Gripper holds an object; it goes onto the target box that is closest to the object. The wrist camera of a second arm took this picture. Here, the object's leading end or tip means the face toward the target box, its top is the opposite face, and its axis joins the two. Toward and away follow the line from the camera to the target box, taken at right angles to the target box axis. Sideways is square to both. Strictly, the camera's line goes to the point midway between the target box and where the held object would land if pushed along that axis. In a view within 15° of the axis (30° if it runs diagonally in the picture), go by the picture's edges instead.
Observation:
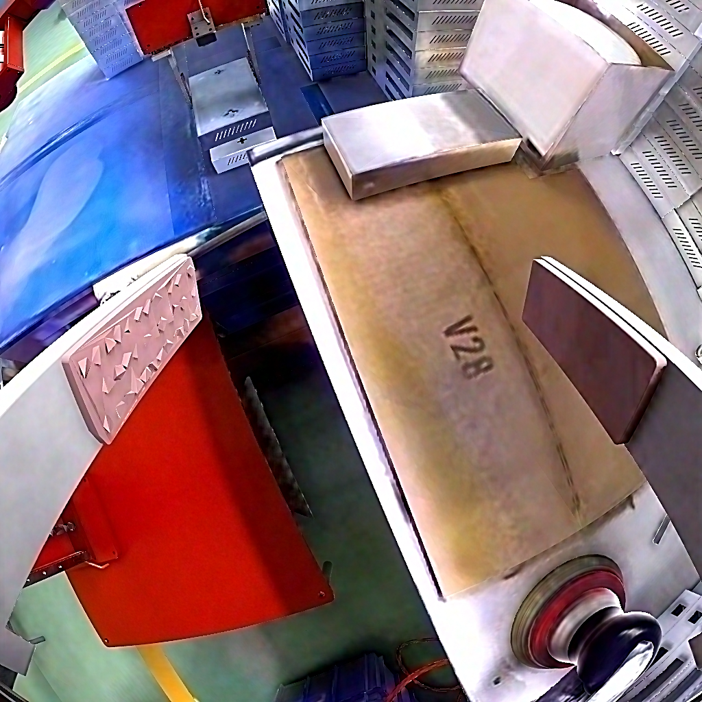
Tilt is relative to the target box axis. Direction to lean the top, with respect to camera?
Toward the camera.
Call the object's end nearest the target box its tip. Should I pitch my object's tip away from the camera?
Yes.
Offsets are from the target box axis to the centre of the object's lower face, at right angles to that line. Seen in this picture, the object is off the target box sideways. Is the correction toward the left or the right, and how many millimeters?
Toward the right, 3 mm
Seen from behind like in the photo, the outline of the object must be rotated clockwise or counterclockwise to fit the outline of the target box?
clockwise
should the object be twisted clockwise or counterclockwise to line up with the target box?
clockwise
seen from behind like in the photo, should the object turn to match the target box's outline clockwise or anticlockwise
clockwise
